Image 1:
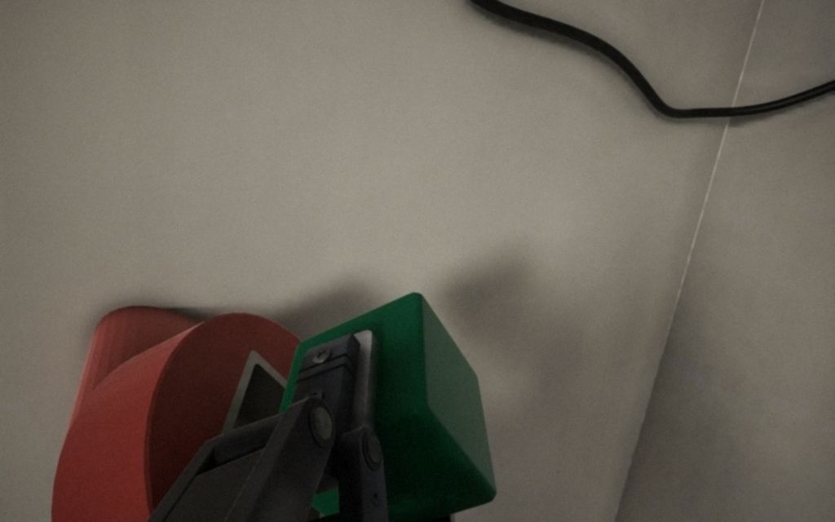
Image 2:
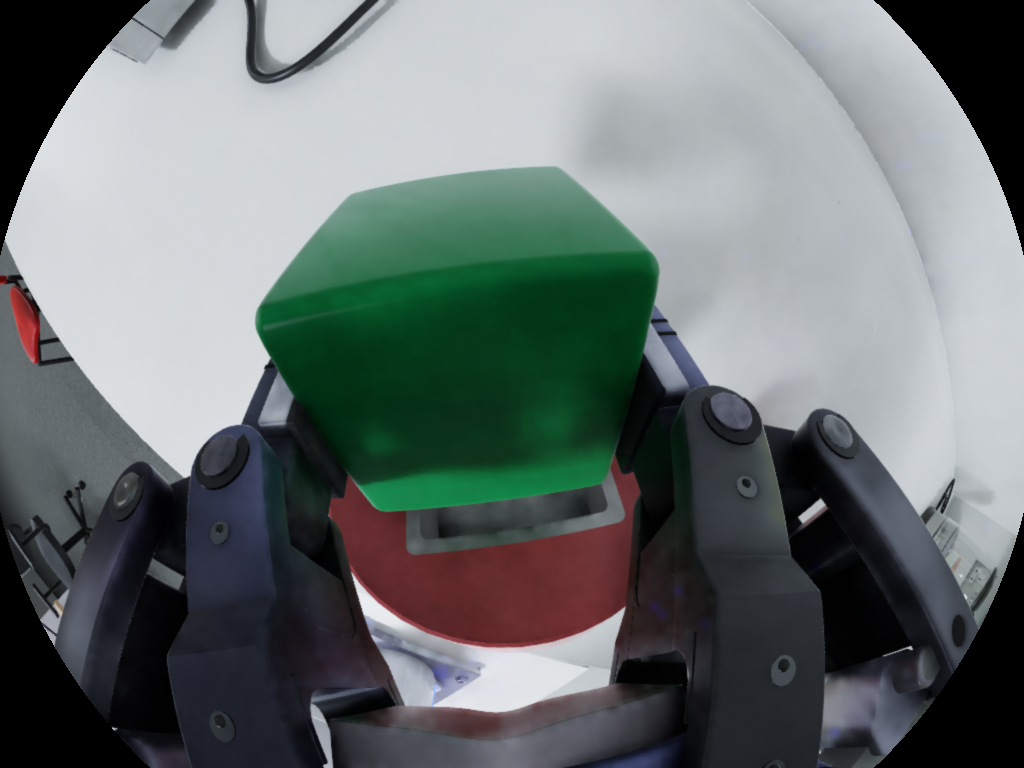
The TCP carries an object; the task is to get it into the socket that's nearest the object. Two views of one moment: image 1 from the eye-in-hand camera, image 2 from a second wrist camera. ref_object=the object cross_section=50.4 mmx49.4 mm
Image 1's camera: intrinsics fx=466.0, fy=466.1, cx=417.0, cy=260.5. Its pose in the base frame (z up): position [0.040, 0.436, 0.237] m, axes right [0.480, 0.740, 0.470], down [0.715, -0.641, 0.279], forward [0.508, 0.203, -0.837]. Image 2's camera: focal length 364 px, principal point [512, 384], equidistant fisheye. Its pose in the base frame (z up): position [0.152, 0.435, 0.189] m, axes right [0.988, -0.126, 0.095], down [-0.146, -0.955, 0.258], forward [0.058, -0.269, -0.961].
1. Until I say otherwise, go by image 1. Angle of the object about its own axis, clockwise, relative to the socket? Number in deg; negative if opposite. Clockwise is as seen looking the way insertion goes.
0.9
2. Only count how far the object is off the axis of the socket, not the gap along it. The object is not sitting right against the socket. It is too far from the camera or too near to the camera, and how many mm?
Too near to the camera, by 5.1 mm.
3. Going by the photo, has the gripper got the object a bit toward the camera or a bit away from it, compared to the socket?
A bit toward the camera, 5.1 mm.
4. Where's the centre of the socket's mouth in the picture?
[283, 455]
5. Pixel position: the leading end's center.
[324, 438]
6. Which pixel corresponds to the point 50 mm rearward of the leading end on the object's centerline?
[455, 388]
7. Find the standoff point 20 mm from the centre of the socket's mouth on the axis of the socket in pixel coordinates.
[329, 437]
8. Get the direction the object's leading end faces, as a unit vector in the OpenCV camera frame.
[-0.88, 0.41, 0.24]
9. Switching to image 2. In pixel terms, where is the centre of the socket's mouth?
[503, 448]
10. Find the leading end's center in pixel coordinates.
[481, 412]
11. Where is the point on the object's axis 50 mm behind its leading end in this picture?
[449, 207]
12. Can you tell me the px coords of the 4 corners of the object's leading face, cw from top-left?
[395, 358], [558, 337], [608, 486], [376, 515]
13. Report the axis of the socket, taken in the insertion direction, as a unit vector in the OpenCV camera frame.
[0.06, 0.70, 0.71]
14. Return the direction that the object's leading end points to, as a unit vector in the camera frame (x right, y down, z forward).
[0.05, 0.70, 0.71]
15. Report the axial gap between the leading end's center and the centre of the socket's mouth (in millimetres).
21.3 mm
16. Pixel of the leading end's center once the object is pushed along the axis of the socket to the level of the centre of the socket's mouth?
[491, 459]
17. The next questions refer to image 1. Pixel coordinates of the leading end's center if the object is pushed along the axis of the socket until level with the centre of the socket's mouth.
[274, 457]
